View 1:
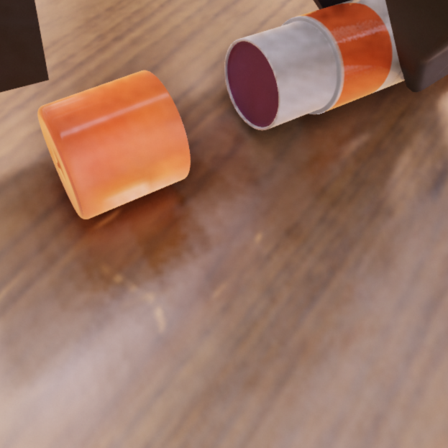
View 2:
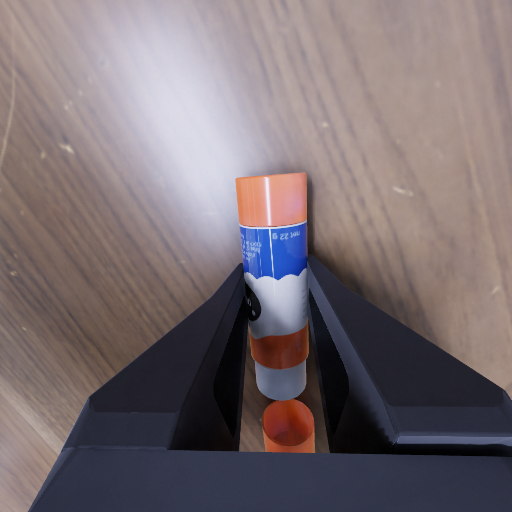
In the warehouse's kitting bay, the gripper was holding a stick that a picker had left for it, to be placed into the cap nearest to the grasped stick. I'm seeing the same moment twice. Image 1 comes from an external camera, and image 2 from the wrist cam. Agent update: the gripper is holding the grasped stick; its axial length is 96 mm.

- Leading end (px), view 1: (249, 85)
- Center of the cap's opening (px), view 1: (161, 126)
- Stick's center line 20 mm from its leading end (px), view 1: (310, 64)
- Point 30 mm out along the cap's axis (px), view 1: (263, 86)
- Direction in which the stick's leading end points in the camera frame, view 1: [-0.89, 0.34, -0.31]
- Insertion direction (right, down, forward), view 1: [-0.88, 0.36, -0.31]
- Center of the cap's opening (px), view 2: (287, 419)
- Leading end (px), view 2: (281, 379)
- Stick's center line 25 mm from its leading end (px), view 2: (278, 336)
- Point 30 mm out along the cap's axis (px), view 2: (284, 373)
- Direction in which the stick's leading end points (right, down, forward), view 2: [0.07, 0.95, 0.30]
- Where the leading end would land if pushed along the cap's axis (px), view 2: (284, 420)
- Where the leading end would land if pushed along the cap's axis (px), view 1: (158, 120)

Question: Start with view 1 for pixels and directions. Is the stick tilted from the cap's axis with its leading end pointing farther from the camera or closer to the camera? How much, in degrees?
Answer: 0°

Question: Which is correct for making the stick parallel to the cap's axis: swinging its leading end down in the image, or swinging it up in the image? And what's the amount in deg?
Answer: 1° down

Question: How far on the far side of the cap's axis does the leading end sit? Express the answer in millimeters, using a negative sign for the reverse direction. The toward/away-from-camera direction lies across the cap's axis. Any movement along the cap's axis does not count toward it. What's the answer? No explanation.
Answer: 0.7

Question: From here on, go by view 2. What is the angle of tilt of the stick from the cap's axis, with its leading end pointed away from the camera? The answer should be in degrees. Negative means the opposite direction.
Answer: -1
